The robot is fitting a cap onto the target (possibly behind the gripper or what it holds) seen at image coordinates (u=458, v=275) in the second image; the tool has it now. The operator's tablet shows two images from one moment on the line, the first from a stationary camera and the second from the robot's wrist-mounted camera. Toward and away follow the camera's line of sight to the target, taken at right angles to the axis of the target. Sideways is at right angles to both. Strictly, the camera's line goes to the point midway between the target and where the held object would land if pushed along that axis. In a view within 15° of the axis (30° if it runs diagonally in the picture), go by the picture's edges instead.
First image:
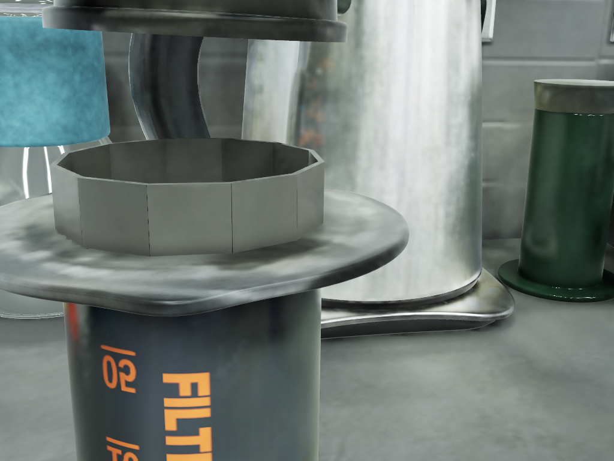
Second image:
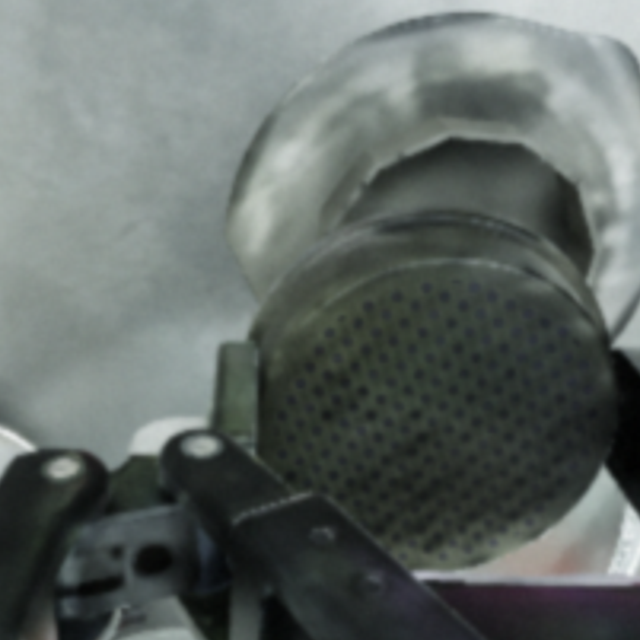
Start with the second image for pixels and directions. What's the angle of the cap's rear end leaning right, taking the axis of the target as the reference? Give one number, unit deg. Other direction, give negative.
-1
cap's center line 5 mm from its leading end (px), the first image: (199, 16)
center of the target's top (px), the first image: (191, 157)
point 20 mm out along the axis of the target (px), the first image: (188, 70)
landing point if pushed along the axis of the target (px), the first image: (202, 144)
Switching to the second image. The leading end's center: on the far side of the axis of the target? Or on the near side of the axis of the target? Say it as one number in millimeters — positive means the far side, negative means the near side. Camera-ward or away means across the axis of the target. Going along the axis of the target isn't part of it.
+5
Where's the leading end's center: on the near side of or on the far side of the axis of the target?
far side
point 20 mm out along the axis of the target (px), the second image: (481, 310)
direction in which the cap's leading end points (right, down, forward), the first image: [-0.04, 0.96, 0.26]
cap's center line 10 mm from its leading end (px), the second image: (428, 411)
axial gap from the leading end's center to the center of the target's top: 27 mm
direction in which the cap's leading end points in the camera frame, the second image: [-0.01, -0.50, 0.87]
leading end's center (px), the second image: (419, 387)
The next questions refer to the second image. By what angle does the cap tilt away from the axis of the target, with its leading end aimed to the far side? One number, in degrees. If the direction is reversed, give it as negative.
+1
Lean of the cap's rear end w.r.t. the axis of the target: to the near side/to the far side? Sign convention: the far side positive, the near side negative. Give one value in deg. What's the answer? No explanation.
-1
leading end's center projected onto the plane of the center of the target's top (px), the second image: (396, 331)
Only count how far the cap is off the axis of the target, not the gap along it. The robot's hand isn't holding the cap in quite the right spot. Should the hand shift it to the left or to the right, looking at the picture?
It should shift it to the right.
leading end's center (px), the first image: (199, 36)
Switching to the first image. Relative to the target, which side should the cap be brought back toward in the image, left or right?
Left
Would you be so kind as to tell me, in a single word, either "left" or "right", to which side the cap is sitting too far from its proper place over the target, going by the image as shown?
right
